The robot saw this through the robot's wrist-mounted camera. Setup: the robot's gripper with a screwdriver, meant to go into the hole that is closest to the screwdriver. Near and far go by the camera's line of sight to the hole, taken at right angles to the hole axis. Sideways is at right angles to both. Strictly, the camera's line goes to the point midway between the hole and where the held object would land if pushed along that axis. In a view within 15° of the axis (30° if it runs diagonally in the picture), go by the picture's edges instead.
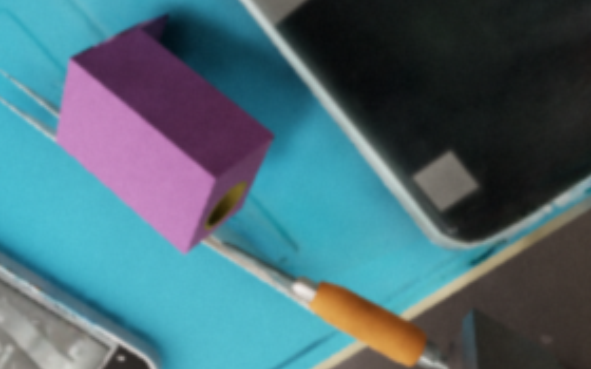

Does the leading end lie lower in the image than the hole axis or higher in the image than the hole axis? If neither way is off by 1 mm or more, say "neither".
Lower

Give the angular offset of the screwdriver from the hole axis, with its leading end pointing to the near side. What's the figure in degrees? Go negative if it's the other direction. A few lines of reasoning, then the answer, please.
If it were straight, the screwdriver would be seen about 77° from end-on
It's seen about 90° from end-on
Its back end leans 90 - 77 = 13° to the far side, so its leading end points to the near side
So: 13

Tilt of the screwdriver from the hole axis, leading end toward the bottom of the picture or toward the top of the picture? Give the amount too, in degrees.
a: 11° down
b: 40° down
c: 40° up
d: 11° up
a

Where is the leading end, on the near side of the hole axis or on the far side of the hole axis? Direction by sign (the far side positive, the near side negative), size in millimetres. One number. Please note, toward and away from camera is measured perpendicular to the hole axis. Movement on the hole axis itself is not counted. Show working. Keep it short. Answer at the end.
Leading end at [221, 242], hole at [225, 205]
Gap along the axis ≈ 6.9 mm
Pushed straight in, it lands at [199, 224]
Its miss has a component of 7.6 px to the near side
Scale that way ≈ 1.06 px/mm
Offset = 7.6 / 1.06 = 7.2 mm
So: -7.2

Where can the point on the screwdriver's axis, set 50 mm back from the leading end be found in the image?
[405, 342]

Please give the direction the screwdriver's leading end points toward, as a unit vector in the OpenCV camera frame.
[-0.87, -0.49, -0.04]

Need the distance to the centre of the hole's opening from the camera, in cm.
17.5 cm

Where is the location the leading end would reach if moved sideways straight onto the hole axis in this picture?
[246, 222]

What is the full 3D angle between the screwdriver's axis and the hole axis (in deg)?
17°
